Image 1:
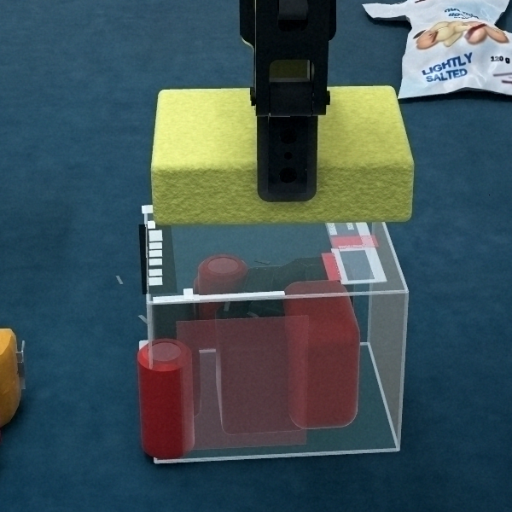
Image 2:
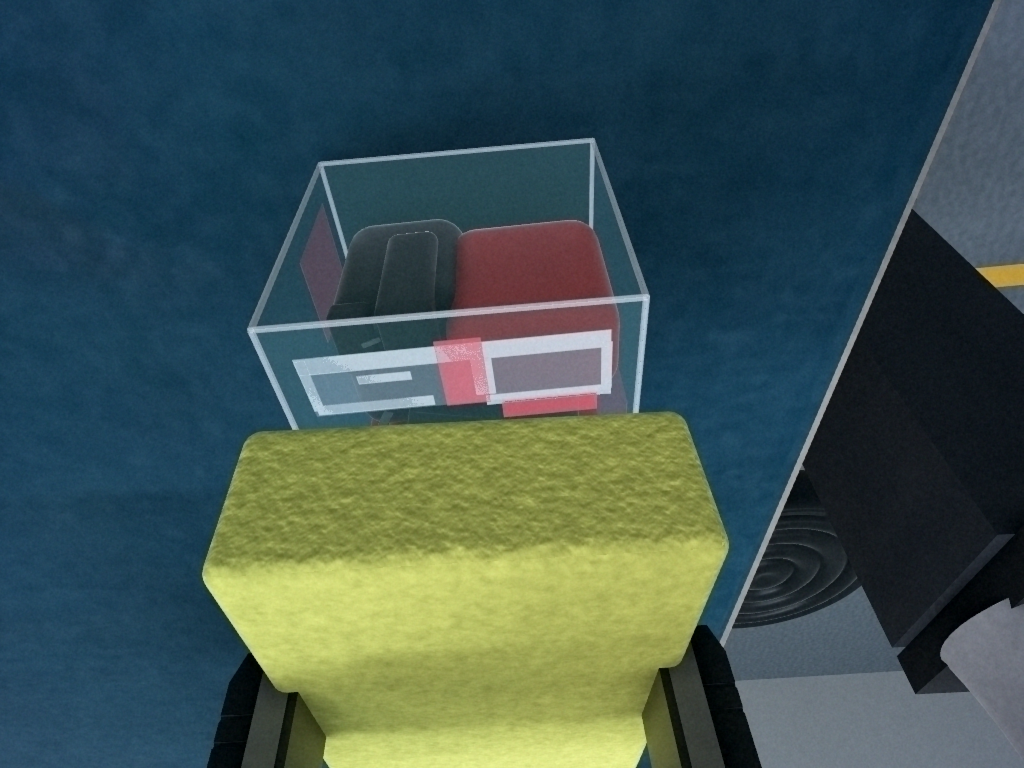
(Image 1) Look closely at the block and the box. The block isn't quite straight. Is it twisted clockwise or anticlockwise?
clockwise

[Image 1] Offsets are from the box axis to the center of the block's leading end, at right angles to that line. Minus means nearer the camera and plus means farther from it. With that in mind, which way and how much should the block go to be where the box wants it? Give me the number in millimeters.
+0.9 mm

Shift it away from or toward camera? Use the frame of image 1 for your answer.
Away

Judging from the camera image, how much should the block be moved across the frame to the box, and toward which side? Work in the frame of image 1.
5.3 mm toward the left

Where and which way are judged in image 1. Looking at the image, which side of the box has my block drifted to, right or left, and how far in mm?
Right, 5.3 mm

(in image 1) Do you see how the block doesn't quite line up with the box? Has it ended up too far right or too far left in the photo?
It's ended up too far right.
